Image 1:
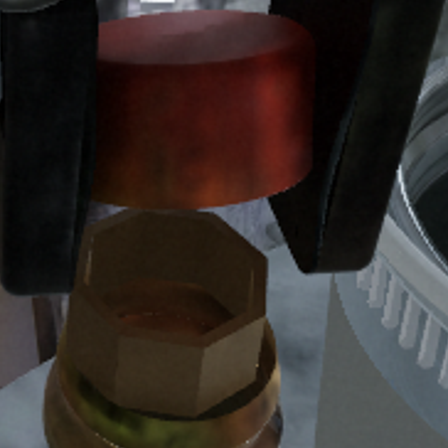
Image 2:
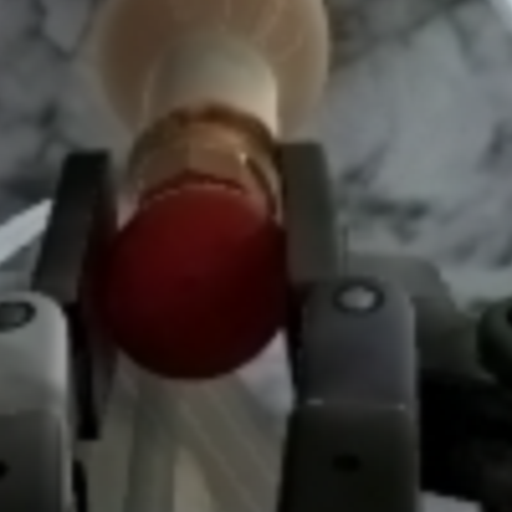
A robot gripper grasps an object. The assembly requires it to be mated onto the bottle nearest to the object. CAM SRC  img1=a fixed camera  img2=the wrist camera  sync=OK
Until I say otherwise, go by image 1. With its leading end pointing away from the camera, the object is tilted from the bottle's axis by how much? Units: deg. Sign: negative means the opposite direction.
-20.6

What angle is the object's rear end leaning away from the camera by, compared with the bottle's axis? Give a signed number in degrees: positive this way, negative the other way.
+20.6

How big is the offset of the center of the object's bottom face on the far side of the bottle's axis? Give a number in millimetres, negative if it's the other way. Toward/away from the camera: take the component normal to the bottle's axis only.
+1.1

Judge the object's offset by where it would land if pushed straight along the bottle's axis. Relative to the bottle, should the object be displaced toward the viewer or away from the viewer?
Toward the viewer

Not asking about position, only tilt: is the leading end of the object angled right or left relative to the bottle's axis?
right
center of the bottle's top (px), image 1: (169, 270)
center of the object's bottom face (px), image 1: (185, 166)
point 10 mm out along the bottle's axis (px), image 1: (178, 197)
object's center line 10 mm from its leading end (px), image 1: (181, 68)
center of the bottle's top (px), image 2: (196, 235)
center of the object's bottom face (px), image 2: (198, 274)
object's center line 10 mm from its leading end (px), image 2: (192, 283)
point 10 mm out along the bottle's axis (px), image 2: (194, 269)
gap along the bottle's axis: 13.1 mm
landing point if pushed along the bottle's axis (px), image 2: (201, 229)
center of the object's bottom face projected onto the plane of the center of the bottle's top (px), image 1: (173, 263)
